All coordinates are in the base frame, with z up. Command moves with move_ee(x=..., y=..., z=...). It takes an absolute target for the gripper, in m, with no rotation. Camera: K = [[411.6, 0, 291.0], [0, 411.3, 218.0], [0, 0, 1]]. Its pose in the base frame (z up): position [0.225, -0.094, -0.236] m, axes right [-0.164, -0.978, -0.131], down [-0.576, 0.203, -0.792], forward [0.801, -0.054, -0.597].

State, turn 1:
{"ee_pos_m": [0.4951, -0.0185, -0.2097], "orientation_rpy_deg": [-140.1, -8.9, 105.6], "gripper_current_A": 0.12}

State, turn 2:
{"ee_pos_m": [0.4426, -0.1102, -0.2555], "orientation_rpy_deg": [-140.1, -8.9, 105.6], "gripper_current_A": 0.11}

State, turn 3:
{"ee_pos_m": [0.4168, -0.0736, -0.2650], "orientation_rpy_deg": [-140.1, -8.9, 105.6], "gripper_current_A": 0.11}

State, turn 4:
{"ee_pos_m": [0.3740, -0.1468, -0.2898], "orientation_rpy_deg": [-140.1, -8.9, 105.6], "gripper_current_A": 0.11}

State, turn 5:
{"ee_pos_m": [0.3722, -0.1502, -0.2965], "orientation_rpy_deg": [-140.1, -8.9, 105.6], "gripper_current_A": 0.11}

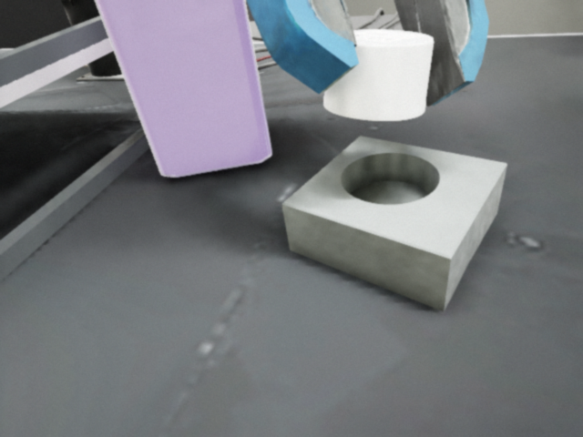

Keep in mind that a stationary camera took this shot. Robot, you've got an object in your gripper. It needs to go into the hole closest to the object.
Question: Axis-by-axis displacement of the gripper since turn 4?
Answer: [-0.0018, -0.0034, -0.0067]
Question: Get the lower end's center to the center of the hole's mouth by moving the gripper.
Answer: move_ee(x=0.3675, y=-0.1555, z=-0.3289)
